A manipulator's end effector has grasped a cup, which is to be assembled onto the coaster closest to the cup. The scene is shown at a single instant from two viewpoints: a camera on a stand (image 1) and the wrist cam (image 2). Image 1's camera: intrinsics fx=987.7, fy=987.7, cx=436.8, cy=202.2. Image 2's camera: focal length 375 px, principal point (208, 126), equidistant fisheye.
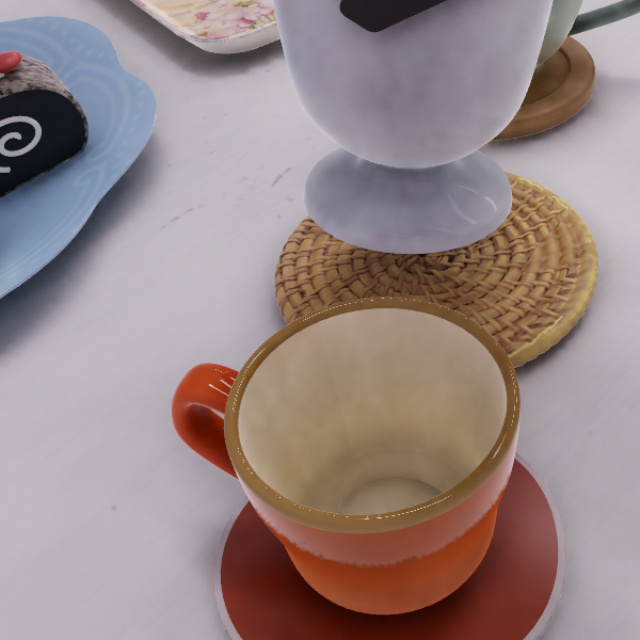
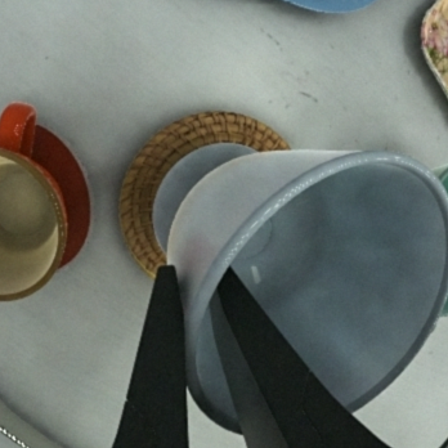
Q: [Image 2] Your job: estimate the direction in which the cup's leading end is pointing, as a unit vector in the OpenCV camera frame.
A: [-0.31, -0.08, 0.95]

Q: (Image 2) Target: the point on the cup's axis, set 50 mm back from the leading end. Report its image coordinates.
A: (272, 254)

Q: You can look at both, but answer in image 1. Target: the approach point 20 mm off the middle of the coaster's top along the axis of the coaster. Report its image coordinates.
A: (431, 207)

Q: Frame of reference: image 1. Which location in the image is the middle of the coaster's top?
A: (435, 254)

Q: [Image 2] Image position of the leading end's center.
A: (222, 212)

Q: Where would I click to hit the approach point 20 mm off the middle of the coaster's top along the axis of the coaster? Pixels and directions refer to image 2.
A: (230, 219)

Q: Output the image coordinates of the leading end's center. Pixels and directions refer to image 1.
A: (408, 193)

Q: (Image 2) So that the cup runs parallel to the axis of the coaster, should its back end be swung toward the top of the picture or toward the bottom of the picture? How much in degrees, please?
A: Up, 6 deg

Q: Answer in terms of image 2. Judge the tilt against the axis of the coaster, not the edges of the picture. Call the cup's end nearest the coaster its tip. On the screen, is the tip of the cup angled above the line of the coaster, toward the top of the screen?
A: Yes

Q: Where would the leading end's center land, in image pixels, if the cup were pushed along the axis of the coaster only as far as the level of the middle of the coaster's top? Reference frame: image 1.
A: (416, 268)

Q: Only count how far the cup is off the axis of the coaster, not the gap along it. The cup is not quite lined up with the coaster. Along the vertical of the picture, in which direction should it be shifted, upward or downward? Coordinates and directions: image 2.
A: Downward

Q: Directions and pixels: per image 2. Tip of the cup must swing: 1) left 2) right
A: 2

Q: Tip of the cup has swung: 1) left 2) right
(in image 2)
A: 1

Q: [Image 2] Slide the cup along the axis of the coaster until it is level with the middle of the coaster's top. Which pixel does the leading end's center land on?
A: (207, 201)

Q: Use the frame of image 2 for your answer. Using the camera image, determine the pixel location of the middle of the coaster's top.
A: (220, 211)

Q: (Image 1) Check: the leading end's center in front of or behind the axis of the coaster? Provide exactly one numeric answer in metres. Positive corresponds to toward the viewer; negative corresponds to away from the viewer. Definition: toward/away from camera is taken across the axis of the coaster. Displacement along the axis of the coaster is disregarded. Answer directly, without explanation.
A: 0.0063

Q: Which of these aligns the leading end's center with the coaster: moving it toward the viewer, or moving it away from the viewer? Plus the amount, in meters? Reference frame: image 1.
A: Away, 0.0063 m
